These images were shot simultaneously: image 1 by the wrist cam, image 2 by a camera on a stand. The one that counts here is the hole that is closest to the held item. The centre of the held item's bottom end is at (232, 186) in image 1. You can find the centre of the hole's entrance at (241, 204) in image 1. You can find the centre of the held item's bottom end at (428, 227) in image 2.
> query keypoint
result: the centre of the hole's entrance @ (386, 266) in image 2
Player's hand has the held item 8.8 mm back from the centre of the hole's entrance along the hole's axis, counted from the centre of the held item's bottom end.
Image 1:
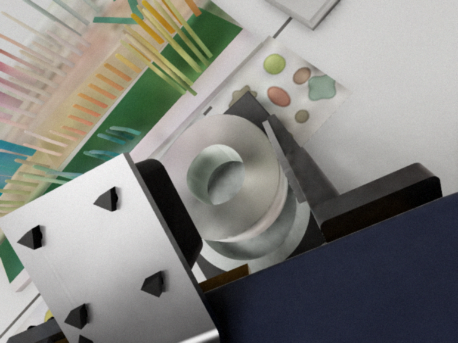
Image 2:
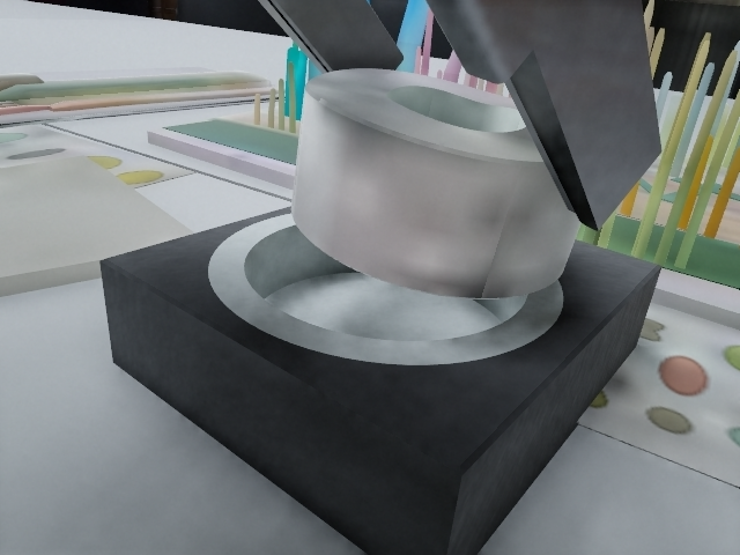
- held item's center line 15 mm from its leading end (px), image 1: (224, 180)
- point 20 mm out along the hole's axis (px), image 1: (229, 201)
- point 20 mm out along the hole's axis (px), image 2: (395, 185)
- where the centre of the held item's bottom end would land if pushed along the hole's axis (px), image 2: (423, 260)
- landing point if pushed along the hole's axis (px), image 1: (237, 187)
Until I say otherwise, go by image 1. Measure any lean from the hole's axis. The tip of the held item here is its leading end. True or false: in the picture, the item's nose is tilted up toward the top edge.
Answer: False
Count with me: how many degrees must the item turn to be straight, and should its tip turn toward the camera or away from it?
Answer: 3 degrees, toward the camera.
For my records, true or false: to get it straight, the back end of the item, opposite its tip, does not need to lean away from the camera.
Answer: False
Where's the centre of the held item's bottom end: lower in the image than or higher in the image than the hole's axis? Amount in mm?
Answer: 9.0 mm higher
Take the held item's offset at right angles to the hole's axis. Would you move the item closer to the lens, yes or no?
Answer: Yes
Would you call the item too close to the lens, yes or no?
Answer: No
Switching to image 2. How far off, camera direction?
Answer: 6.0 mm too far from the camera.
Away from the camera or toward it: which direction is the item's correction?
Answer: Toward the camera.
